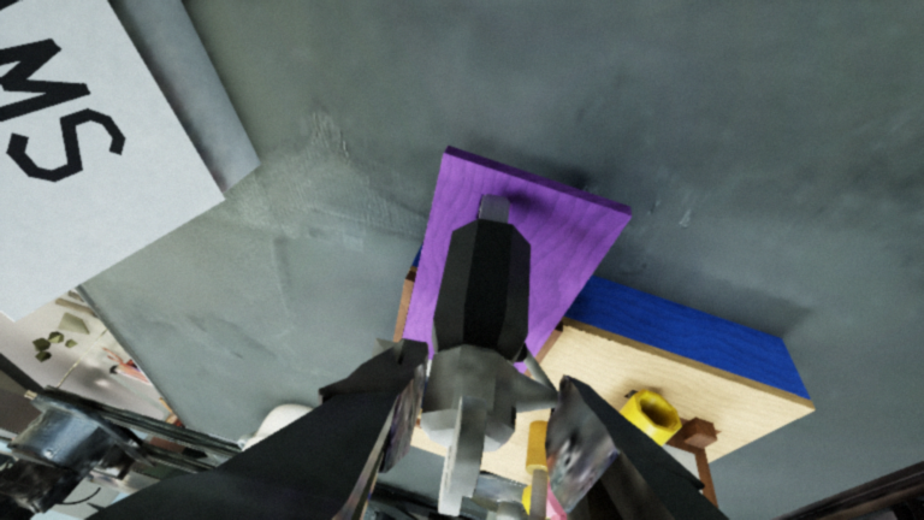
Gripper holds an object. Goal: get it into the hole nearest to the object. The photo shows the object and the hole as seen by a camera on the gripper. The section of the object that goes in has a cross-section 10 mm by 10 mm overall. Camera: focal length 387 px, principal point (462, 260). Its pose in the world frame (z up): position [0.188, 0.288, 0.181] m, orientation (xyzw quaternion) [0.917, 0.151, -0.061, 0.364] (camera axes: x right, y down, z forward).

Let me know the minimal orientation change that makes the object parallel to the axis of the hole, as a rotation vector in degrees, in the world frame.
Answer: [-6, -6, 0]
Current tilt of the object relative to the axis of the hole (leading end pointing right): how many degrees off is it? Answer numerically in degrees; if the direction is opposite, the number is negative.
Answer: -6
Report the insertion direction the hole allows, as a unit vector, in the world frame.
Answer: [0.00, 0.00, -1.00]
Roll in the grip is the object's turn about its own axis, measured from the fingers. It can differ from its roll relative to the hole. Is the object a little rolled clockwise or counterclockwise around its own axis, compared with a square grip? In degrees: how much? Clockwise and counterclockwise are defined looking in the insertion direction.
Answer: counterclockwise, 7°
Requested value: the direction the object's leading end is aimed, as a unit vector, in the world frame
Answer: [-0.11, 0.10, -0.99]
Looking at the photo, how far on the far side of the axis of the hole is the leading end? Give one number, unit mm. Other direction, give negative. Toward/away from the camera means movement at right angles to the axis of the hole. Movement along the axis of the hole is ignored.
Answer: -7.4
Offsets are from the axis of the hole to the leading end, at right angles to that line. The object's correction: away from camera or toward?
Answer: Away from the camera.
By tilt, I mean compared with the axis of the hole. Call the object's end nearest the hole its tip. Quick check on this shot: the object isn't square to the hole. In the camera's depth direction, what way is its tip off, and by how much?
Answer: Toward the camera, 6°
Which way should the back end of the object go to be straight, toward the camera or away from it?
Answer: Toward the camera, by 6°.
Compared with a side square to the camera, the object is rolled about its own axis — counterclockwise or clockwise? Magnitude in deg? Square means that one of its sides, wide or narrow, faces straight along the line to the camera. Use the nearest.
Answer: clockwise, 4°
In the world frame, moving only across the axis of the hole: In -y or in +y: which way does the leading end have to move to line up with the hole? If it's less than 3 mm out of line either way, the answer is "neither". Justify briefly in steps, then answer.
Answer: Move right ≈ 0.3 mm, along [1.00, 0.06, 0.00]
Move away from the camera ≈ 7.4 mm, along [0.06, -1.00, 0.00]
y: 0.3 × 0.06 + 7.4 × -1.0 = -7.4 mm
Final answer: -y
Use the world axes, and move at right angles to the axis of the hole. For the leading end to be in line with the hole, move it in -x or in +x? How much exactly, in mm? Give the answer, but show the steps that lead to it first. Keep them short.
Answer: Move right ≈ 0.3 mm, along [1.00, 0.06, 0.00]
Move away from the camera ≈ 7.4 mm, along [0.06, -1.00, 0.00]
x: 0.3 × 1.0 + 7.4 × 0.06 = 0.7 mm
Final answer: +x, 0.7 mm
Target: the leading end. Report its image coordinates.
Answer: (495, 202)
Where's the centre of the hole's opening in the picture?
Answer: (492, 212)
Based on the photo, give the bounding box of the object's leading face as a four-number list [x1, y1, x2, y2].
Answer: [482, 191, 507, 211]
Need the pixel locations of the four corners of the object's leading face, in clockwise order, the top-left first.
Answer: (486, 191), (507, 195), (503, 211), (482, 208)
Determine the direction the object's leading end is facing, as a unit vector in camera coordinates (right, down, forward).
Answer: [0.14, -0.75, 0.65]
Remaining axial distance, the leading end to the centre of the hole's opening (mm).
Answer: 3.9 mm
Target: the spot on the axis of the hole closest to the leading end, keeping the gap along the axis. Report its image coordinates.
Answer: (491, 217)
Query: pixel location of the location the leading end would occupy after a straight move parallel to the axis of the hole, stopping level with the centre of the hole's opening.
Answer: (496, 196)
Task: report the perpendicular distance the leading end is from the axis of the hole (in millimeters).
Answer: 7.4 mm
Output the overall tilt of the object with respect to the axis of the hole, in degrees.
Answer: 9°
